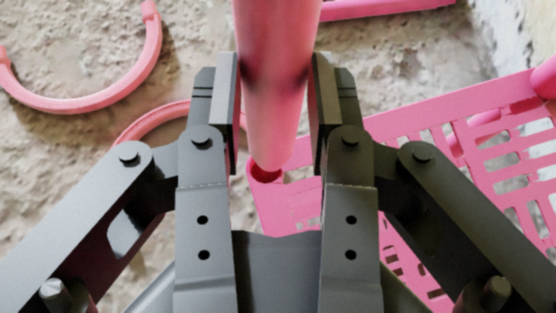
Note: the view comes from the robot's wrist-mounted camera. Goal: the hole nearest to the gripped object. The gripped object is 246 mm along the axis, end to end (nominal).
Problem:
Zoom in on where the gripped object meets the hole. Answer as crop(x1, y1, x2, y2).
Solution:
crop(220, 120, 320, 220)
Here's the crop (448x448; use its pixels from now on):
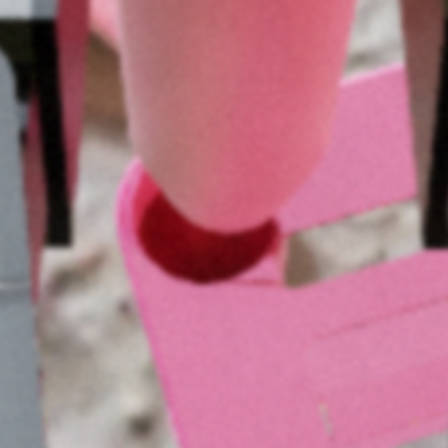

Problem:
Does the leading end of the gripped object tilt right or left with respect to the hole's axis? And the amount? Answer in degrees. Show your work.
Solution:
Leading end at (228, 166)
50 mm back along its center line: (232, 51)
If it were straight, that would be at (226, 67)
The difference has a component of 5.8 px right
At about 9.08 px/mm, that's 5.8 / 9.08 = 0.6 mm
Its rear end leans asin(0.6 / 50) = 1° that way, so its leading end points left
Answer: 1° left

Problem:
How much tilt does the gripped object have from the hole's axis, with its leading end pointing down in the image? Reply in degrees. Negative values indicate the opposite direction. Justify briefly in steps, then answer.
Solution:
Leading end at (228, 166)
50 mm back along its center line: (232, 51)
If it were straight, that would be at (226, 67)
The difference has a component of 16.6 px up in the image
At about 8.77 px/mm, that's 16.6 / 8.77 = 1.9 mm
Its rear end leans asin(1.9 / 50) = 2° that way, so its leading end points down in the image
Answer: 2

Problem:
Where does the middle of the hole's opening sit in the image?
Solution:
(205, 211)

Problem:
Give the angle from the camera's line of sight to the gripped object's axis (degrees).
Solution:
15

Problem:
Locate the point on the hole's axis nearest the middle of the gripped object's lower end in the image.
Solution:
(202, 164)

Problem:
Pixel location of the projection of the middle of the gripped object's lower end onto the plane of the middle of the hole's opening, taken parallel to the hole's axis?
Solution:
(229, 213)

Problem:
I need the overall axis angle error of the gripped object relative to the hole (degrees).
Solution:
2
